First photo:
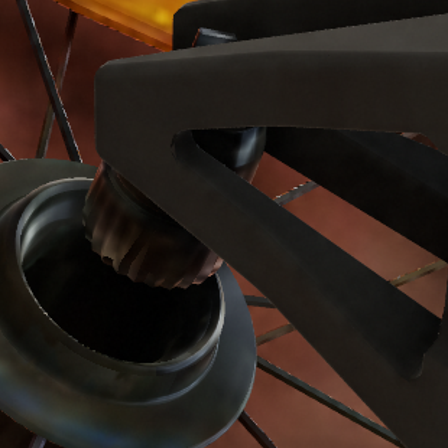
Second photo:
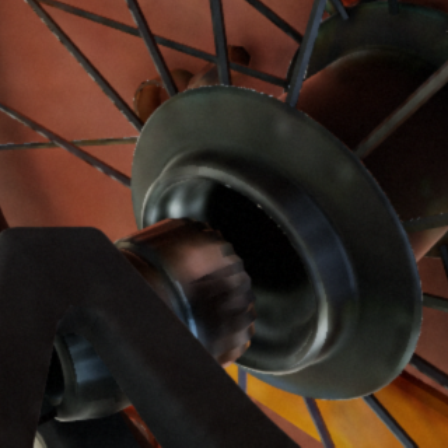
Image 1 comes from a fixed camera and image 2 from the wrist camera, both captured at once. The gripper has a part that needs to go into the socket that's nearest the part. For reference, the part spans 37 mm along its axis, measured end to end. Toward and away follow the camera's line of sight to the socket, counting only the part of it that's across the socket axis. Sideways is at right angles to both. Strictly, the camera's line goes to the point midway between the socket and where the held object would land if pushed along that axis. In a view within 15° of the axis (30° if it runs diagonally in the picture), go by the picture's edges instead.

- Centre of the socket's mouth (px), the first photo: [119, 271]
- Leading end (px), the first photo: [149, 242]
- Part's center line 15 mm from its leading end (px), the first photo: [179, 172]
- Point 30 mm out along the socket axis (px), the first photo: [205, 156]
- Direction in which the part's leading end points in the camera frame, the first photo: [-0.32, 0.69, 0.65]
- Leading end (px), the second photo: [209, 285]
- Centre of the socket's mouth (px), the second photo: [223, 274]
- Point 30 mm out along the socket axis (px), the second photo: [92, 378]
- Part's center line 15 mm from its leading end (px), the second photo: [133, 318]
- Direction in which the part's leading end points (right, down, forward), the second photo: [0.80, -0.21, 0.56]
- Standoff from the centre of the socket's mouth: 6.1 mm
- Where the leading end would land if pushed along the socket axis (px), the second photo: [233, 266]
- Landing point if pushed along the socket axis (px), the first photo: [133, 264]
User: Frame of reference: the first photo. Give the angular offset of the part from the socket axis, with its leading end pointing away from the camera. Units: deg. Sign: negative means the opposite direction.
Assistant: -4
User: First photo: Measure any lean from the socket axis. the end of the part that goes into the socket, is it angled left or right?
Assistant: right
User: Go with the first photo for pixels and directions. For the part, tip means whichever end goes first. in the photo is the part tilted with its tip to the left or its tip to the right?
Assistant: right
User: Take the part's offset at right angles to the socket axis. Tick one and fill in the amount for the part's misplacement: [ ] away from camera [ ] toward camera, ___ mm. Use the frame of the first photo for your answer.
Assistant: Away from camera, 3.1 mm
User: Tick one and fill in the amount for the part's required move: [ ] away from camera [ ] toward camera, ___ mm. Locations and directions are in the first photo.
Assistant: Toward camera, 3.1 mm
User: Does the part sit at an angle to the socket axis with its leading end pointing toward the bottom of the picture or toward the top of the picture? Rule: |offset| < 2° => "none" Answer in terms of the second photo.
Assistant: Down
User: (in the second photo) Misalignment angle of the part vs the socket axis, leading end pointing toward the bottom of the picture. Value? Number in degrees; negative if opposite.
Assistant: 12
